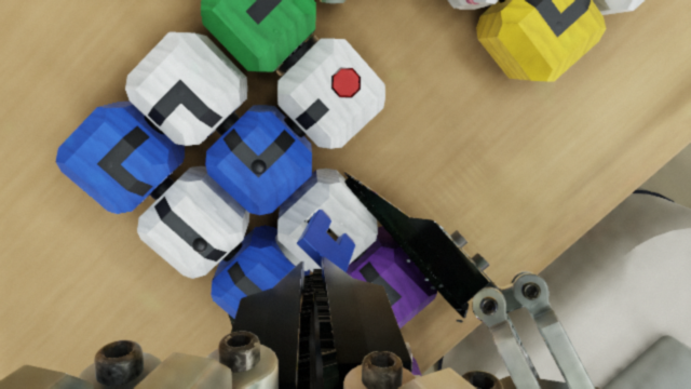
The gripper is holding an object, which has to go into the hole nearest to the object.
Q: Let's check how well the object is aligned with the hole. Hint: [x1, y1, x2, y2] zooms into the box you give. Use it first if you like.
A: [270, 140, 430, 300]
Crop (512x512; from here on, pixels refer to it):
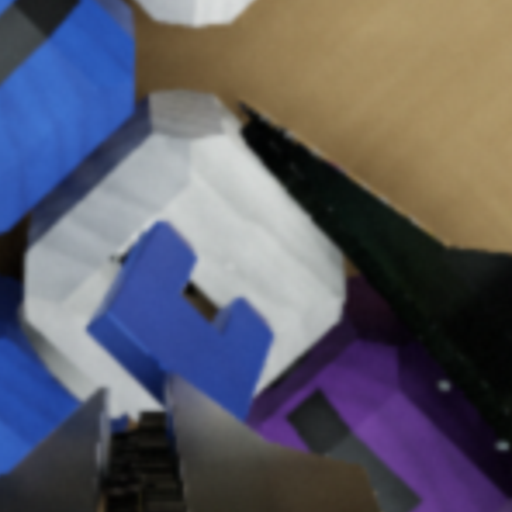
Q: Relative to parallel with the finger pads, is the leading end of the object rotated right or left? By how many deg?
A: 15° right
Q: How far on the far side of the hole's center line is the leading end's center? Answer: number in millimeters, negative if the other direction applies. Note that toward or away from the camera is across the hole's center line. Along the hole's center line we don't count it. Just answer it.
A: -5.8
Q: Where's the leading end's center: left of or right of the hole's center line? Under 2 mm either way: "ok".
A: Right
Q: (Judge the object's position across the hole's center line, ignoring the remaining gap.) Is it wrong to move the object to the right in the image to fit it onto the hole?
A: Yes
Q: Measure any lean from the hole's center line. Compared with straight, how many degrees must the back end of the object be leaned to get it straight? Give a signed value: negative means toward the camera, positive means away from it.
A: -4°
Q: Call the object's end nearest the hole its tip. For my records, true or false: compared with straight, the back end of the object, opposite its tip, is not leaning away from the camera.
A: False
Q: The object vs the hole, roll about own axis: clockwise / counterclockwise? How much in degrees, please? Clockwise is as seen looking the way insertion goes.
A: 1° counterclockwise
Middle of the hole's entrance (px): (188, 304)
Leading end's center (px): (213, 273)
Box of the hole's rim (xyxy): [117, 236, 256, 370]
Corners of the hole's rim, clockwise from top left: (117, 261), (144, 236), (256, 345), (229, 370)
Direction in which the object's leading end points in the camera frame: [0.18, -0.37, 0.91]
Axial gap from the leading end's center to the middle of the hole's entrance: 8.1 mm
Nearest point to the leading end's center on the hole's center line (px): (191, 333)
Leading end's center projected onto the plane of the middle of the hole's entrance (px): (208, 246)
